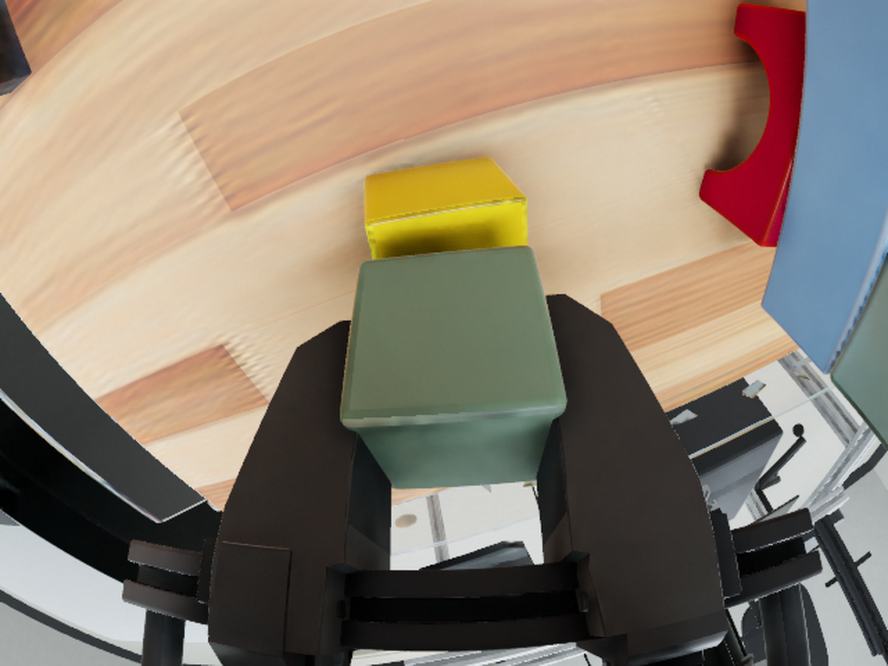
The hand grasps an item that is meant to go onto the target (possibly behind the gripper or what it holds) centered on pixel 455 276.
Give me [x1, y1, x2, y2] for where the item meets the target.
[180, 120, 640, 580]
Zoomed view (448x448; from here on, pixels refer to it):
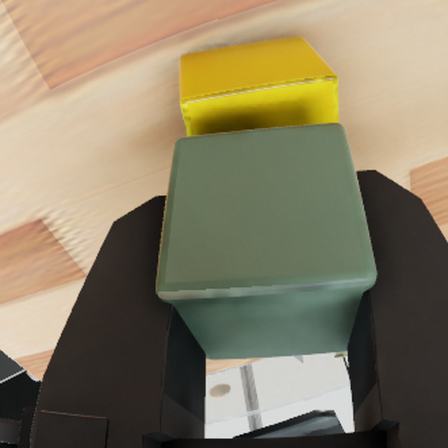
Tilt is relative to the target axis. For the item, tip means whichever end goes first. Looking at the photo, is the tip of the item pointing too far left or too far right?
It's pointing too far right.
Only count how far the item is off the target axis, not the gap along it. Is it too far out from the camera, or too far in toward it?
Too far out from the camera, 2 mm.
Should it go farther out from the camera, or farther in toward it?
Farther in toward the camera, 2 mm.
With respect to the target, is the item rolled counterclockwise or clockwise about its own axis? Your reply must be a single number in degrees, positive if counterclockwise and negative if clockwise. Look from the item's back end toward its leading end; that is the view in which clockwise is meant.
2
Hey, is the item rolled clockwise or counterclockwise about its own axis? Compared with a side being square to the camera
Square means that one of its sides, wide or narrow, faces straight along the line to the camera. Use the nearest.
Counterclockwise
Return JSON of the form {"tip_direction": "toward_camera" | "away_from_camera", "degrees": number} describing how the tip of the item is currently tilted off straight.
{"tip_direction": "toward_camera", "degrees": 12}
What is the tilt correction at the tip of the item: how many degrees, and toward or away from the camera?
12° away from the camera
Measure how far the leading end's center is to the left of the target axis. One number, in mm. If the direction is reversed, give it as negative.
2
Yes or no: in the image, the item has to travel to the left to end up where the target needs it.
No
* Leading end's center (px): [266, 183]
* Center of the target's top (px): [268, 152]
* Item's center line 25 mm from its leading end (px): [271, 306]
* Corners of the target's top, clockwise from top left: [177, 99], [341, 73], [340, 197], [206, 222]
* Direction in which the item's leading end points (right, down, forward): [-0.02, -0.80, 0.60]
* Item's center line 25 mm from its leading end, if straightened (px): [296, 282]
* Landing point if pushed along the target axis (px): [261, 165]
